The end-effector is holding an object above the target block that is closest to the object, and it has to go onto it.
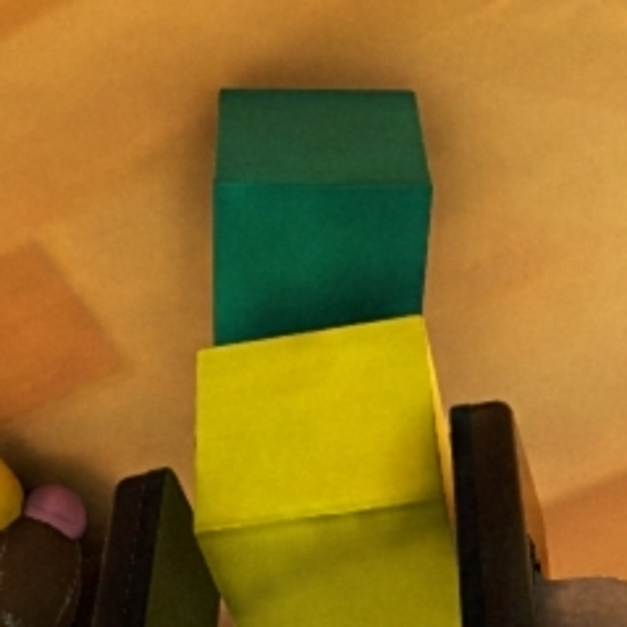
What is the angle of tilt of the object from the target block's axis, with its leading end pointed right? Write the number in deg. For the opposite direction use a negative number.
-0.2
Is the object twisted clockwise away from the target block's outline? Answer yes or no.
No
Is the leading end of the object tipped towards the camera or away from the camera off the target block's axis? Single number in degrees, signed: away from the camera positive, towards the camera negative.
-11.9
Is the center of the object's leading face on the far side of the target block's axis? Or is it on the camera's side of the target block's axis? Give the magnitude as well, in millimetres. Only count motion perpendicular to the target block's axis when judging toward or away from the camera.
far side, 11 mm
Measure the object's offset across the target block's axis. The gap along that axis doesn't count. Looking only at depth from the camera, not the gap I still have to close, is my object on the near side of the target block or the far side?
It's on the far side.
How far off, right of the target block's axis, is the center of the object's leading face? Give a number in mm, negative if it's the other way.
0
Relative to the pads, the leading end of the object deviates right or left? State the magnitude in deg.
right, 0.3°
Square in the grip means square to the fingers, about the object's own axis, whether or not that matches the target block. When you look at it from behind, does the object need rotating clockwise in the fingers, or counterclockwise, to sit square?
counterclockwise
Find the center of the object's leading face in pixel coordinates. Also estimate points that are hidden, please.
(328, 402)
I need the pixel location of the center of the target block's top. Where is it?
(319, 277)
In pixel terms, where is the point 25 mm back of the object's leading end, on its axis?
(338, 558)
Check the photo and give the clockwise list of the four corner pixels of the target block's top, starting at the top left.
(211, 181), (435, 184), (419, 366), (212, 363)
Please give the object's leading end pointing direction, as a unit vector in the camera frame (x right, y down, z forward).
[-0.01, -0.71, 0.71]
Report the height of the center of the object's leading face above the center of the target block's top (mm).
13 mm
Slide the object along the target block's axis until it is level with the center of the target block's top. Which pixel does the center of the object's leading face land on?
(325, 345)
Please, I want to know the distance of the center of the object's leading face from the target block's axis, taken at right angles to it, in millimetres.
11 mm
